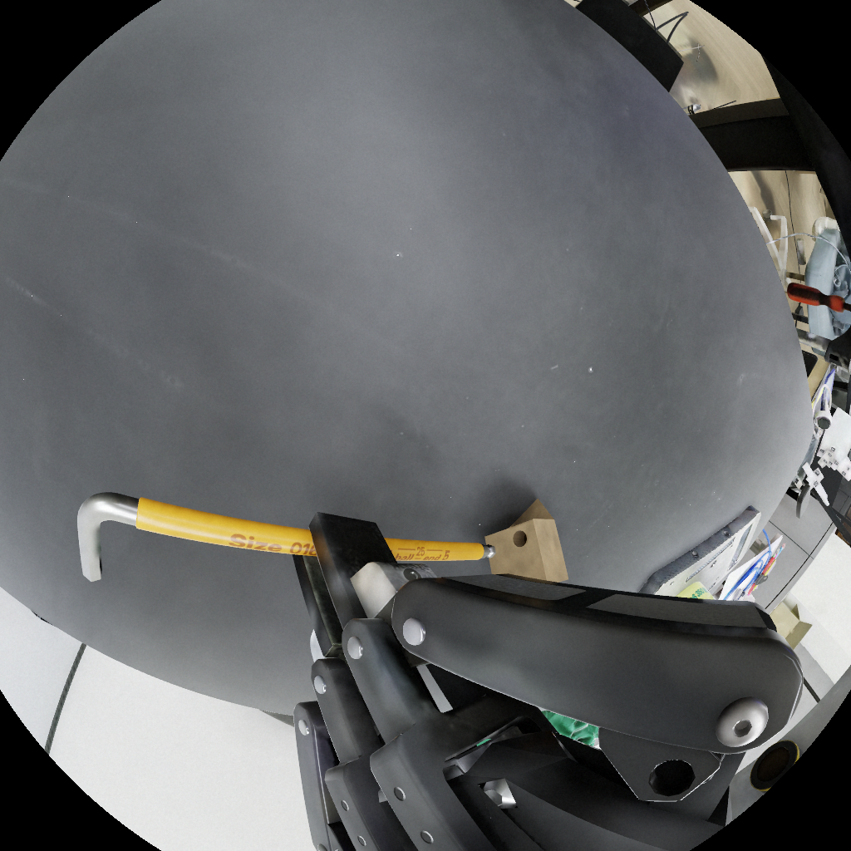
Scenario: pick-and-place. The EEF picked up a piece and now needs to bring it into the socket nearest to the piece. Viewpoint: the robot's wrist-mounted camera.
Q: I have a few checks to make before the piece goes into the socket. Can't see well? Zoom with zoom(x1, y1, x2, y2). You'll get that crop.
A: zoom(460, 480, 580, 600)
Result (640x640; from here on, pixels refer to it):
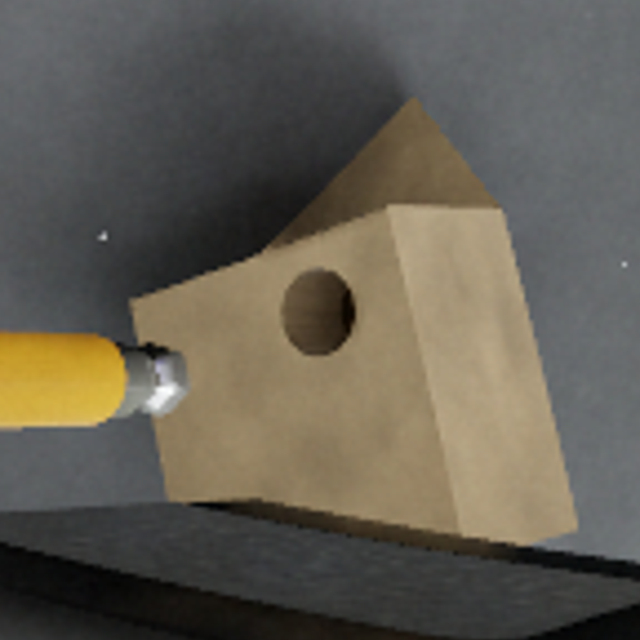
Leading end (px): (167, 378)
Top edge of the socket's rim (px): (316, 268)
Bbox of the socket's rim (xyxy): [281, 267, 355, 356]
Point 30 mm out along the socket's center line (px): (133, 317)
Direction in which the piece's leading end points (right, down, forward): [0.70, 0.27, 0.66]
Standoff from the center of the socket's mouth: 31.1 mm
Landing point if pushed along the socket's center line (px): (358, 364)
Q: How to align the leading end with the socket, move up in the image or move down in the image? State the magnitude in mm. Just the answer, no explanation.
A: Up, 5.6 mm
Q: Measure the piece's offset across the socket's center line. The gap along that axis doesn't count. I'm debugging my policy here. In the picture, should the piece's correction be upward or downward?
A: Upward
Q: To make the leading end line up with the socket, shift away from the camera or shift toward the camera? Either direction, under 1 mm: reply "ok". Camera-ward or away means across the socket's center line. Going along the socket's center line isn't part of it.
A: Away
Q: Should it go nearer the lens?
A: No
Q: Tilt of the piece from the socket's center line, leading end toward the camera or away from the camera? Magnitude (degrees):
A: Away, 5°
